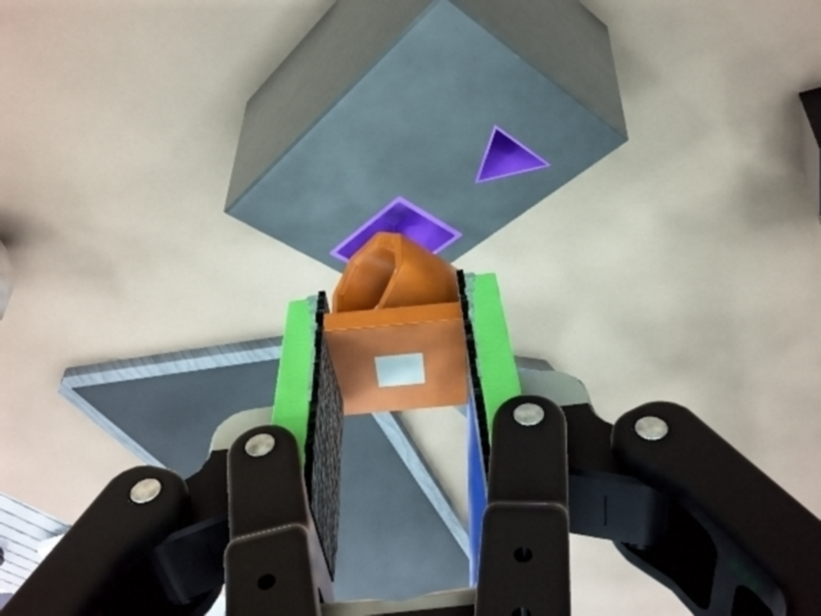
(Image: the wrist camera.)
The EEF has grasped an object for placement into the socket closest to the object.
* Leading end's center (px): (393,261)
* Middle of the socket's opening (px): (394,244)
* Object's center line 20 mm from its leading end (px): (397,323)
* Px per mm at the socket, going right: 3.9
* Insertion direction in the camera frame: [0.02, -0.81, 0.59]
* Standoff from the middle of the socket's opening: 12.9 mm
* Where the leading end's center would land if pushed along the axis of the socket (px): (395,221)
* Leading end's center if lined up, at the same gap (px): (392,284)

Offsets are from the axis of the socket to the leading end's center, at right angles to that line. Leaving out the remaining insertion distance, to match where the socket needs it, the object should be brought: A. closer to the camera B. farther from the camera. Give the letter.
B

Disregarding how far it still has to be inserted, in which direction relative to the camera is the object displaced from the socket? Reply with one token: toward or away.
toward

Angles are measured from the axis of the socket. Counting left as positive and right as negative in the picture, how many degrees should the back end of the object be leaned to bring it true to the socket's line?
4°

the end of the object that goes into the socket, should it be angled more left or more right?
right

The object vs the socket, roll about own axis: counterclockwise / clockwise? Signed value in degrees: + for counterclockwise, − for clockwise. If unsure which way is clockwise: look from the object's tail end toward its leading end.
-1

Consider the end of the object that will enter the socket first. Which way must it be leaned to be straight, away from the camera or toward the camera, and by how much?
Toward the camera, 8°

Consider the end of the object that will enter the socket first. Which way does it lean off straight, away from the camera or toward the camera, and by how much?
Away from the camera, 8°
